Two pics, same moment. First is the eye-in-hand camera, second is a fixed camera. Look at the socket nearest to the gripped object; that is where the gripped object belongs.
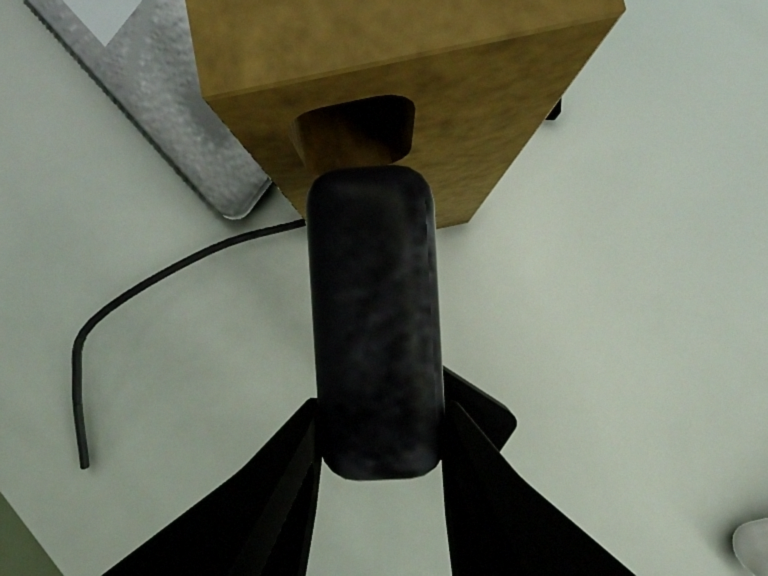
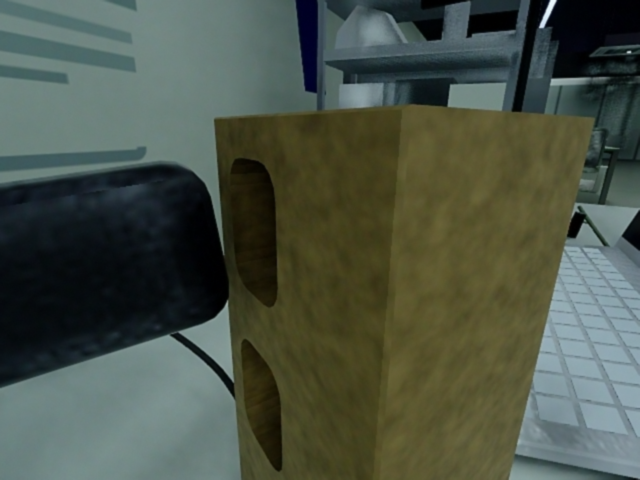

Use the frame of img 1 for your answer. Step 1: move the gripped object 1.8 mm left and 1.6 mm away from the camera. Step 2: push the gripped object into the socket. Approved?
No. Tilt the gripped object's back end 9° right and 7° towards the camera, pivoting on its leading end. Then make that move, and guide it straight in.
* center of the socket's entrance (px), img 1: (355, 142)
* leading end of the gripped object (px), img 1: (370, 177)
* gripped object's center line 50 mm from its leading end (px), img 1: (380, 373)
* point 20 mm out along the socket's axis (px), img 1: (371, 216)
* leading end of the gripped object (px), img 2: (216, 233)
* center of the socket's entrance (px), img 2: (251, 232)
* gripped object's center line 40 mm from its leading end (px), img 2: (30, 276)
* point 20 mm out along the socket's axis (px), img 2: (176, 243)
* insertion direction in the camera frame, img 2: [0.83, -0.16, 0.53]
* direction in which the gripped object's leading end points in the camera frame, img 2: [0.90, -0.24, 0.37]
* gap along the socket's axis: 10.5 mm
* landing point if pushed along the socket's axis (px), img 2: (254, 228)
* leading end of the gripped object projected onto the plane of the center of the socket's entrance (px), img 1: (361, 138)
